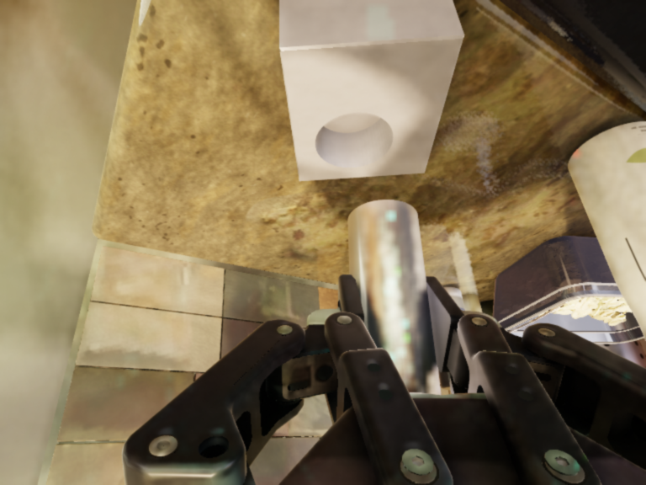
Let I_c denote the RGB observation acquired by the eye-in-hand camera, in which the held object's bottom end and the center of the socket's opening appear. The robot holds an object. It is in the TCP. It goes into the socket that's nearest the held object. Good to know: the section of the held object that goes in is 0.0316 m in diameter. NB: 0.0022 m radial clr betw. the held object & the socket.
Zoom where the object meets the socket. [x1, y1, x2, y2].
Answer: [140, 20, 540, 420]
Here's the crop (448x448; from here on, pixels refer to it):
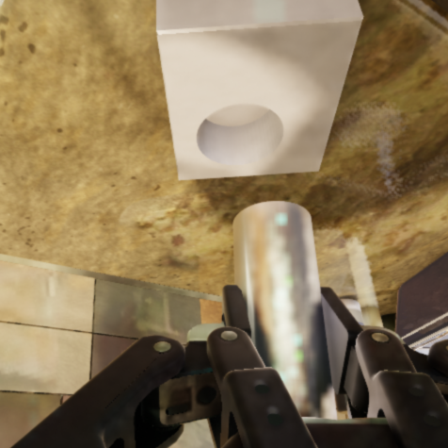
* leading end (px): [271, 221]
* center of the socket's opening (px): [239, 137]
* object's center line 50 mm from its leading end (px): [281, 343]
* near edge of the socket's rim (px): [234, 104]
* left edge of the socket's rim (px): [196, 143]
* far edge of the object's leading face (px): [273, 240]
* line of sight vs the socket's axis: 48°
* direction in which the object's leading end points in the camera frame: [0.00, -0.88, 0.47]
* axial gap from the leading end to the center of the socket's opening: 32.4 mm
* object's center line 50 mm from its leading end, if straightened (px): [288, 342]
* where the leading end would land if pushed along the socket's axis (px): [262, 158]
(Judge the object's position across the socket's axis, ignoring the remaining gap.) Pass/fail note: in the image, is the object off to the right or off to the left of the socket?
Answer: Off to the right
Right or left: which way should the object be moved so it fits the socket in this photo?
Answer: left
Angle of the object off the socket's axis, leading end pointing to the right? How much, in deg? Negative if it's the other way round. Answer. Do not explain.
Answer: 3
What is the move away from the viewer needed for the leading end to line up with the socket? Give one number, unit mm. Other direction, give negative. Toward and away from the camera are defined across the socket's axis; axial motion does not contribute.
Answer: -15.9
